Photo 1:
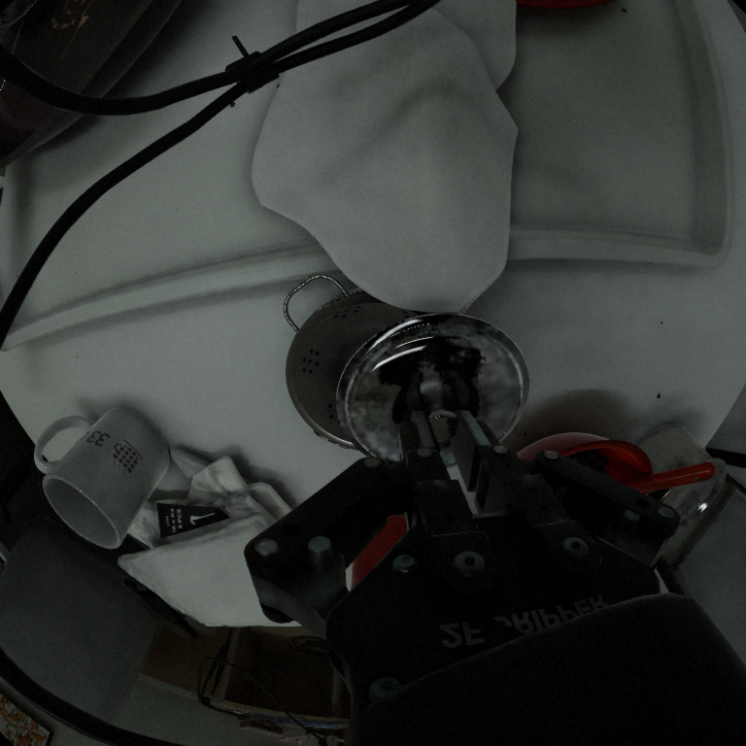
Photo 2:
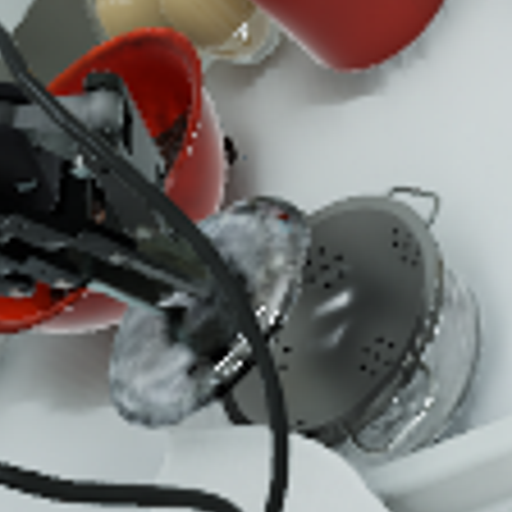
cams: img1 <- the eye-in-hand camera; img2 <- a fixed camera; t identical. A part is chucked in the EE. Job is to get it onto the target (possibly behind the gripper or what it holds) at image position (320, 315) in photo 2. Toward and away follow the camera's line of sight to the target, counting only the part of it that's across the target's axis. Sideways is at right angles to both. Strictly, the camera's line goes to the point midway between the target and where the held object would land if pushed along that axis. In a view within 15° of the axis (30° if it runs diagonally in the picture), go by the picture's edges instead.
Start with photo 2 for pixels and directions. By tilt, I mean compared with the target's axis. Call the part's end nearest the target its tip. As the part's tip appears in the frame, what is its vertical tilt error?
Tip tilted down

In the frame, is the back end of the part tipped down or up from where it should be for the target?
up

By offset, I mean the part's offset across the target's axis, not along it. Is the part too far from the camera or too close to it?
Too far from the camera, by 21.9 mm.

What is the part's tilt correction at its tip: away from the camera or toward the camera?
The tip needs 6° away from the camera.

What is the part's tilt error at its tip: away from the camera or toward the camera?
The tip is off by 6° toward the camera.

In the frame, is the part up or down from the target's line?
It's down from the line in the frame.

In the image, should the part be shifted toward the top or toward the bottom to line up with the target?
Toward the top

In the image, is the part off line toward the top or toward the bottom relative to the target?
Toward the bottom
